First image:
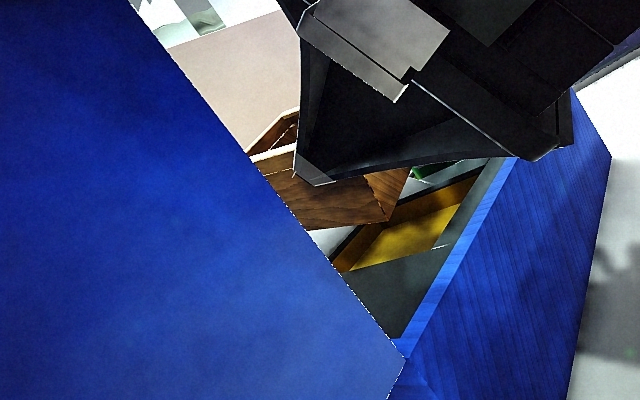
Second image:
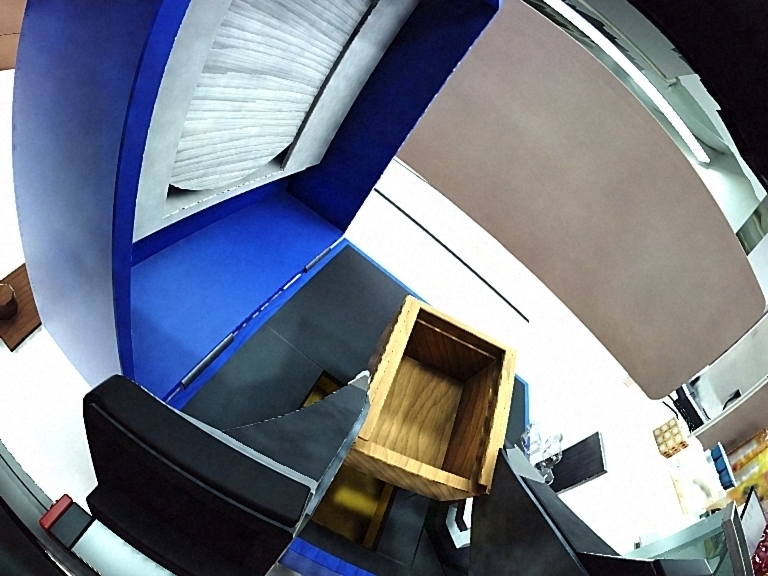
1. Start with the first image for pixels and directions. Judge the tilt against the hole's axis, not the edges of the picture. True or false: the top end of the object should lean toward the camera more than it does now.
False

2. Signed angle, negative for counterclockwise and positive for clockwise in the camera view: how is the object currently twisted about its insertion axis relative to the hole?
-6°

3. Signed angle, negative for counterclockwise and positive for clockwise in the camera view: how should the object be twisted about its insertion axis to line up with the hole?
6°

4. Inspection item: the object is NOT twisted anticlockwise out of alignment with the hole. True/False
False

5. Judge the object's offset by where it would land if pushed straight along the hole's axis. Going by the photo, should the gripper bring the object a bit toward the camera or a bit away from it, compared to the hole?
A bit toward the camera, 22.1 mm.

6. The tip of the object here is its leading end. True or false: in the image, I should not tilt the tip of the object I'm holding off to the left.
True

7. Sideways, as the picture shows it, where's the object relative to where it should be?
Too far left
